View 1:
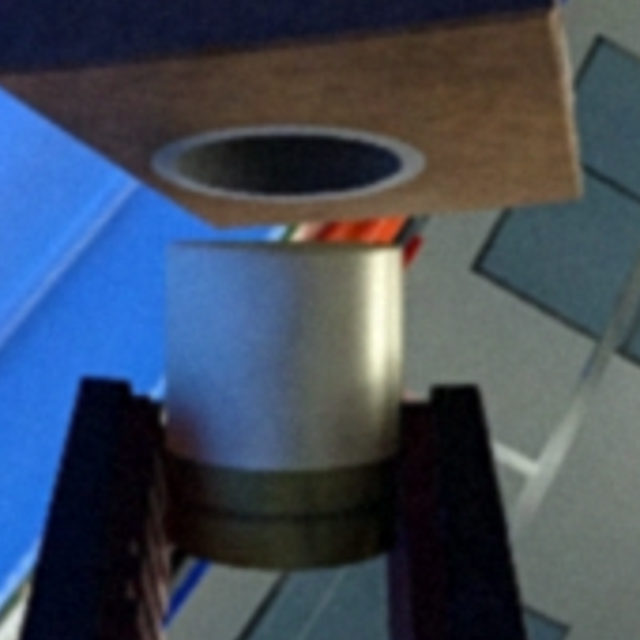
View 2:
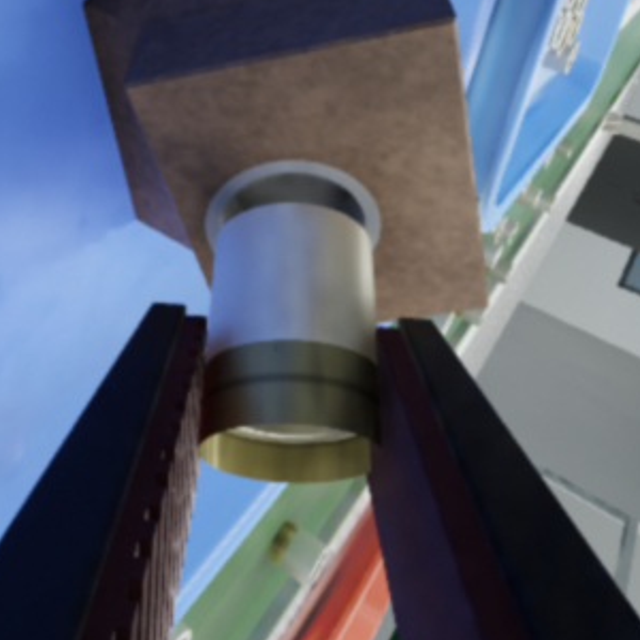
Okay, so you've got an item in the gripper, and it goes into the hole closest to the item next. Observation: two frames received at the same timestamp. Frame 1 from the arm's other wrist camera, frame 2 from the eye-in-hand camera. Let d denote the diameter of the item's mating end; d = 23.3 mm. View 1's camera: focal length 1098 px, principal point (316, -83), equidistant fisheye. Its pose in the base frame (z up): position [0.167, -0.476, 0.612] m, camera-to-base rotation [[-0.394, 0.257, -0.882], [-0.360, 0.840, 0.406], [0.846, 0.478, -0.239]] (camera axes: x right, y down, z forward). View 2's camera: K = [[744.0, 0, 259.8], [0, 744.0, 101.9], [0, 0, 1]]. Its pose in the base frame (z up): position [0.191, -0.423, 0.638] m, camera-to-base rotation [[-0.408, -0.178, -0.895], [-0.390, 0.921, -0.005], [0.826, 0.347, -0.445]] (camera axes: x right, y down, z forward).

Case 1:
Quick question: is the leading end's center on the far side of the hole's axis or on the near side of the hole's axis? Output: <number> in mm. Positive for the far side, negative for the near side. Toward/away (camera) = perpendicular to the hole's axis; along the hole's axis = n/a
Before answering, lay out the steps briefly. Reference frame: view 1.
View 1: leading end at (284, 244), hole at (288, 168)
View 2: leading end at (293, 245), hole at (292, 228)
Let g be the gap along the axis, d the offset away from view 1's camera, and s the offset to the right in view 1
s ≈ -0.4 mm
In view 1 it looks 7.6 mm out along the axis: 0.96 g + 0.27 d = 7.6
In view 2 it looks 2.4 mm out along the axis: 0.7 g + 0.72 d + 0.05 s = 2.4
Solving: g = 9.6 mm, d = -6.0 mm
So: -6.0
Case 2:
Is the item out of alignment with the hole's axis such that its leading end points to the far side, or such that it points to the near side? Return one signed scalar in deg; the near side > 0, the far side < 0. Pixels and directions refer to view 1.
14
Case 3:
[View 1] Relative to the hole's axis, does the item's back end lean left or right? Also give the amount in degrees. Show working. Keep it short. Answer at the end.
Leading end at (284, 244)
30 mm back along its center line: (284, 535)
If it were straight, that would be at (286, 548)
The difference has a component of 1.7 px left
At about 10.47 px/mm, that's 1.7 / 10.47 = 0.2 mm
Its back end leans asin(0.2 / 30) = 0° that way
So: 0°
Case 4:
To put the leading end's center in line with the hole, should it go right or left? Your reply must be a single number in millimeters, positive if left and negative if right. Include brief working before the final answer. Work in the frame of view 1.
Leading end at (284, 244), hole at (288, 168)
Gap along the axis ≈ 9.5 mm
Pushed straight in, it lands at (284, 152)
Its miss has a component of 4.0 px left
Scale that way ≈ 9.67 px/mm
Offset = 4.0 / 9.67 = 0.4 mm
So: -0.4
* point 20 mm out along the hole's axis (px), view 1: (288, 355)
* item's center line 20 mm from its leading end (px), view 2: (291, 376)
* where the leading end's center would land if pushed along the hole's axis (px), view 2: (292, 202)
